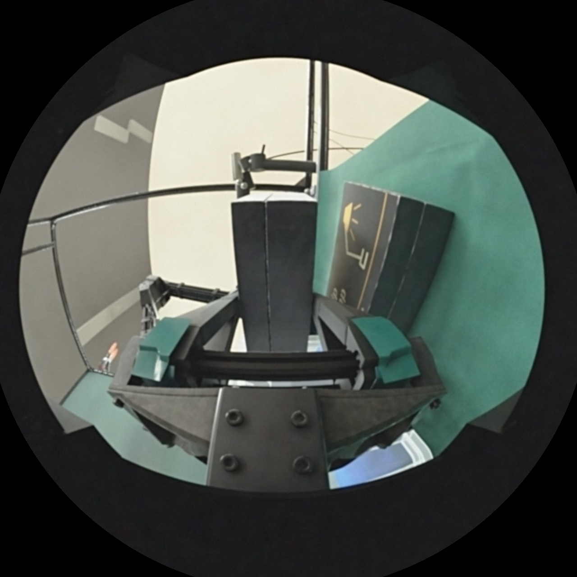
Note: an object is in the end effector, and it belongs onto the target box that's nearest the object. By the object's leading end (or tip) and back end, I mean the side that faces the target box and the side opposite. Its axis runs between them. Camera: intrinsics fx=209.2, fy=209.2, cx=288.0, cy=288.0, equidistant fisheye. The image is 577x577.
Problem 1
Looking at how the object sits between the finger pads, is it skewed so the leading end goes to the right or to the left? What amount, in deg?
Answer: 89 degrees right
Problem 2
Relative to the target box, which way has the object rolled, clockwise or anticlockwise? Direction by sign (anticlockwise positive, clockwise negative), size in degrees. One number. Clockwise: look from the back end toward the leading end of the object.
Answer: 4
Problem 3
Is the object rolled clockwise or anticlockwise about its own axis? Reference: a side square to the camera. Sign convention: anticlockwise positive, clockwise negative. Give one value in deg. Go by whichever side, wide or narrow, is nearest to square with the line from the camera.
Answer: -26
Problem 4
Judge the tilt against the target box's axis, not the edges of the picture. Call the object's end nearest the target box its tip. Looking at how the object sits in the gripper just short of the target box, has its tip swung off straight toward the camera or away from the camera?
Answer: Its tip has swung 6° toward the camera.
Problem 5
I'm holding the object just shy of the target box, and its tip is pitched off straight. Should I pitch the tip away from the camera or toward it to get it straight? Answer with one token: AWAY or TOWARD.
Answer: AWAY
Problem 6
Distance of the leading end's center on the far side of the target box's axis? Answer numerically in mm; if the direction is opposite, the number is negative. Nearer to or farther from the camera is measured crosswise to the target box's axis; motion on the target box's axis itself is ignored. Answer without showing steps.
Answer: 19.6
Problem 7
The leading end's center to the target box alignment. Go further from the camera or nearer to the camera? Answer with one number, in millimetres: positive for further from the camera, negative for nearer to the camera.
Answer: -19.6
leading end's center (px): (306, 277)
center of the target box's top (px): (348, 270)
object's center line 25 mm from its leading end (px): (278, 277)
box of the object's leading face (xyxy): [300, 193, 319, 368]
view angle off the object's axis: 84 degrees
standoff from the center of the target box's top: 31.7 mm
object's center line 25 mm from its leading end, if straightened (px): (278, 277)
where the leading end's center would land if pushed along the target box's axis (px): (340, 278)
